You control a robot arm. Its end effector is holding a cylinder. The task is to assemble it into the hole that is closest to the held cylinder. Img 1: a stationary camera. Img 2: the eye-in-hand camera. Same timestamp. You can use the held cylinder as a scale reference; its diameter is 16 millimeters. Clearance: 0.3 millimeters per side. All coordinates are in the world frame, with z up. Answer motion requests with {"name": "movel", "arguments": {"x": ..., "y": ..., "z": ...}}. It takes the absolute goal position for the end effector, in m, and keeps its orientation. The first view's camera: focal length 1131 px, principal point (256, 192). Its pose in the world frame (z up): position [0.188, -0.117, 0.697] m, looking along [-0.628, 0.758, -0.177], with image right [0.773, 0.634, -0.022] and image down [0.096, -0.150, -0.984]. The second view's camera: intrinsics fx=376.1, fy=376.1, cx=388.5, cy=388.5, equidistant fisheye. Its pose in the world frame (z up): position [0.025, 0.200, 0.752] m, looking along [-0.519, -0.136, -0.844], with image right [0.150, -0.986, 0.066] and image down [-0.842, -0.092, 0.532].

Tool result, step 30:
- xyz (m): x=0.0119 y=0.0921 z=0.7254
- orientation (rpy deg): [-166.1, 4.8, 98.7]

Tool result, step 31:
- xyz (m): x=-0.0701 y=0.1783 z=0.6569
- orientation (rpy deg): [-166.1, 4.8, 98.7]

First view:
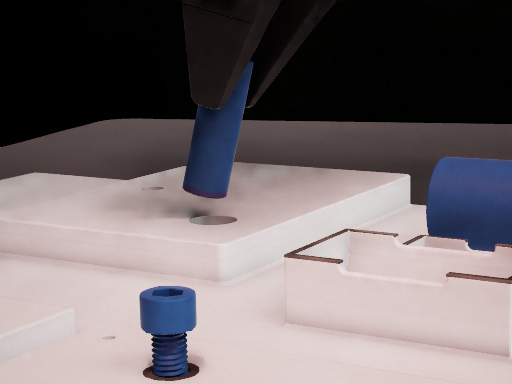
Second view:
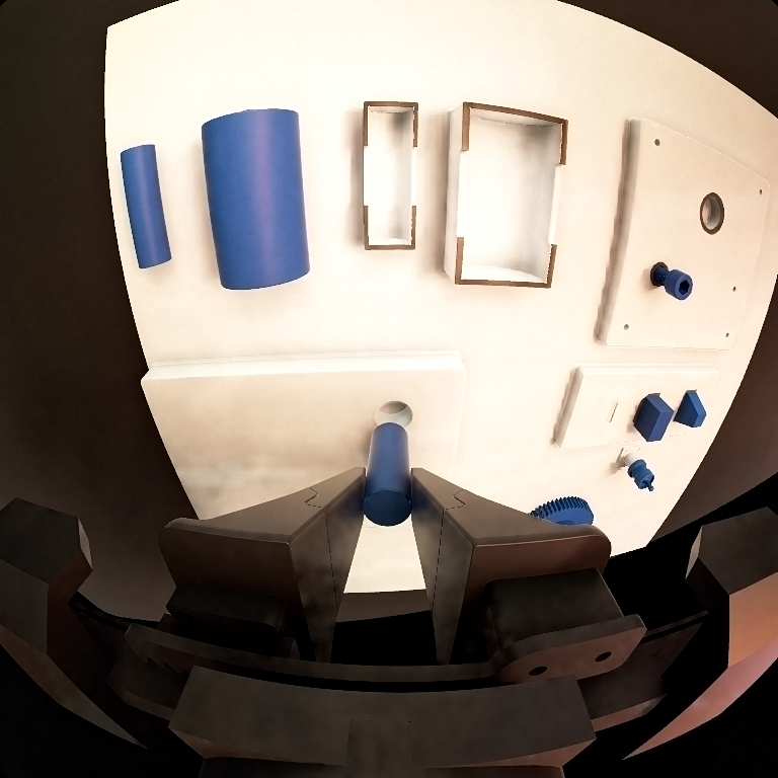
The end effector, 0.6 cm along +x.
{"name": "movel", "arguments": {"x": -0.0641, "y": 0.1783, "z": 0.6569}}
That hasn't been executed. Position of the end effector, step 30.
x=0.0119 y=0.0921 z=0.7254
